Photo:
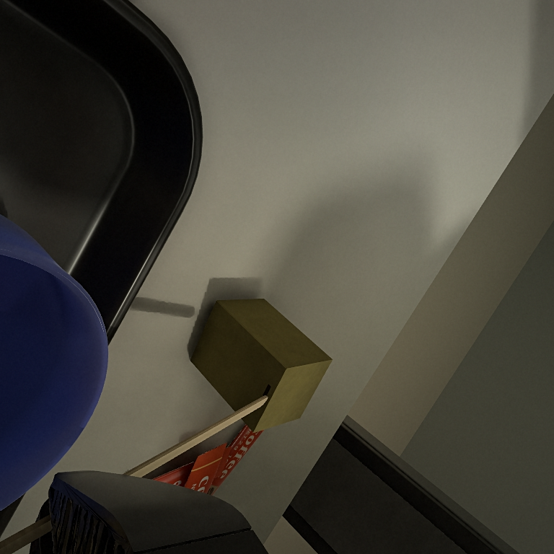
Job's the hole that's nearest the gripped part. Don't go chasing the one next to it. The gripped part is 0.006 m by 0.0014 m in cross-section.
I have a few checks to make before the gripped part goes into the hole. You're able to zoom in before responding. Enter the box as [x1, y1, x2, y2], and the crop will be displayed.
[200, 340, 300, 440]
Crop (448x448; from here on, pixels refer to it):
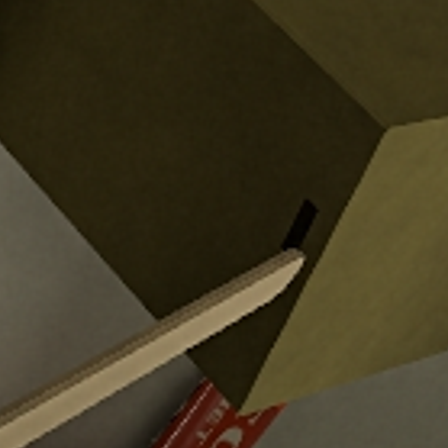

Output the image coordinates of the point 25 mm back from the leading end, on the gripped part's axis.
(176, 333)

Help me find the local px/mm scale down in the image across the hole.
10.1

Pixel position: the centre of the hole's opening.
(299, 228)

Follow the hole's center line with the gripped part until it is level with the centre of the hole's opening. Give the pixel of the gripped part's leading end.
(306, 263)

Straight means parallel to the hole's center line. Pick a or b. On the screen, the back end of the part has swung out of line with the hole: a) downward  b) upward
a

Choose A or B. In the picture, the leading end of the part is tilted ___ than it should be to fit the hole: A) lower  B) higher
B

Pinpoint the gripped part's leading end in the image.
(292, 267)

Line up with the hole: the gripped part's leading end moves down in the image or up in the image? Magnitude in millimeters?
3.6 mm up

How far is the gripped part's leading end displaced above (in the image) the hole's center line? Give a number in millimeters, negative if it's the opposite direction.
-3.6

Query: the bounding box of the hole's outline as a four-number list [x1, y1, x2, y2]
[280, 196, 319, 260]

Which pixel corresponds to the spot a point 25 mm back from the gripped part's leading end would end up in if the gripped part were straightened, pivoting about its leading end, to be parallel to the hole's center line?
(110, 313)

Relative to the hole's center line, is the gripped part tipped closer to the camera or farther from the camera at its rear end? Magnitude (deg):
16.0° closer

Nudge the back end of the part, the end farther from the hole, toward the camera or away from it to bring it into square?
Away from it

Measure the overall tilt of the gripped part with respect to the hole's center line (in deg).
17.5
